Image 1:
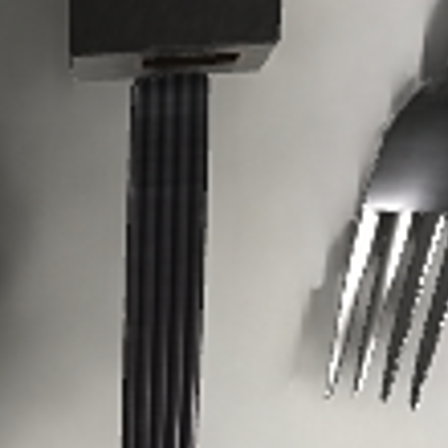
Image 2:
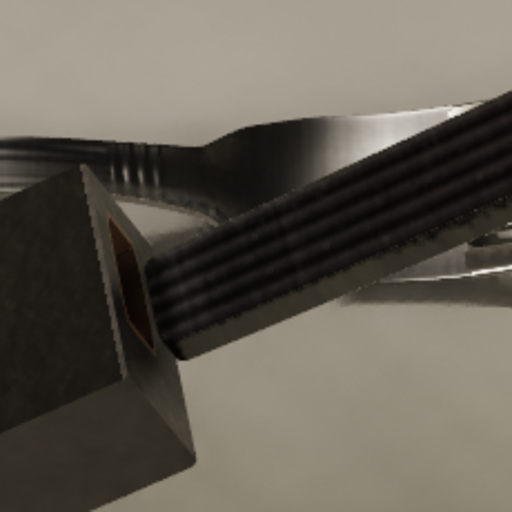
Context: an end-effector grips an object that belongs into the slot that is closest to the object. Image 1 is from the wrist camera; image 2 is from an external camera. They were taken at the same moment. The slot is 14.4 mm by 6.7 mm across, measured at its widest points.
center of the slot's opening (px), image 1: [189, 60]
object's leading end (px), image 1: [170, 76]
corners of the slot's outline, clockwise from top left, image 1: [142, 58], [241, 51], [235, 63], [140, 69]
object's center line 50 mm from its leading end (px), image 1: [159, 405]
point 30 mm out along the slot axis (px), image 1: [181, 271]
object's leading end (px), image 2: [159, 313]
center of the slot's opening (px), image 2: [131, 283]
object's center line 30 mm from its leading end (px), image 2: [421, 197]
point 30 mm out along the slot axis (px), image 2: [393, 167]
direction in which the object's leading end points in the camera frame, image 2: [-0.88, 0.40, 0.26]
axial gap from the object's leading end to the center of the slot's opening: 1.3 mm
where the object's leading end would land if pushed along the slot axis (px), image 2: [148, 318]
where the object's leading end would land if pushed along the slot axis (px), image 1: [170, 67]
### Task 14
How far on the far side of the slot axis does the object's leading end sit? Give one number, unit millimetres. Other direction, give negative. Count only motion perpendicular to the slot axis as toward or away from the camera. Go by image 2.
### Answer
0.4
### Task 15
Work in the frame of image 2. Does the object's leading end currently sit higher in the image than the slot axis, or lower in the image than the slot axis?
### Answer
lower
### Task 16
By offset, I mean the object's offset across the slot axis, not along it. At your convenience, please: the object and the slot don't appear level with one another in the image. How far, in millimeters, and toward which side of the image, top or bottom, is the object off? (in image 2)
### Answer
Toward the bottom, 4.0 mm
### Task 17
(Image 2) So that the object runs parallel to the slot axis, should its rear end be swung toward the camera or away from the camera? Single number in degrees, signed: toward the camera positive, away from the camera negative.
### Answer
0
